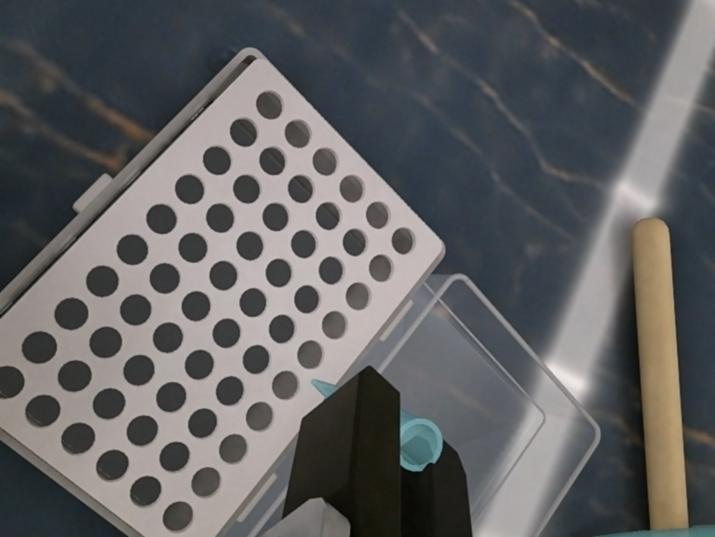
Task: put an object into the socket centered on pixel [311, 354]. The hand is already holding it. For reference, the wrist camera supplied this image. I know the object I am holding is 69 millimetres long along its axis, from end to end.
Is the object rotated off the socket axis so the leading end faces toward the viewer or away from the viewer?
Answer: Away
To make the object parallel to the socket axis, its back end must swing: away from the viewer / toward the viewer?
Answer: Away
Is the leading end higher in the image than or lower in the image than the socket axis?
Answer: Lower
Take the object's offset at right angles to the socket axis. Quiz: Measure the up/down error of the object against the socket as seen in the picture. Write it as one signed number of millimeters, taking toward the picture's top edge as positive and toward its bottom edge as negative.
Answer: -6.7 mm
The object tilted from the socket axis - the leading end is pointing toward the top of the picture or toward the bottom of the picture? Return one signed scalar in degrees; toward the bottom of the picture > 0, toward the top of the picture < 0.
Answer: -4
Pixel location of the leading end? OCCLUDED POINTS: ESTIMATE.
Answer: (313, 381)
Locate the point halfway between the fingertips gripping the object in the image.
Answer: (387, 426)
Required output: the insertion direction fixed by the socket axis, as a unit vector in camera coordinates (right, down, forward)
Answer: [-0.39, 0.03, 0.92]
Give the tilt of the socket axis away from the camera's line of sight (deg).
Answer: 20
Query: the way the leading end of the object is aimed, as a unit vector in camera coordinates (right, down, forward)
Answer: [-0.32, -0.02, 0.95]
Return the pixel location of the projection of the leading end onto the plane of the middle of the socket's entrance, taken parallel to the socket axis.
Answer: (307, 379)
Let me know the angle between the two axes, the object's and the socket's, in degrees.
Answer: 5
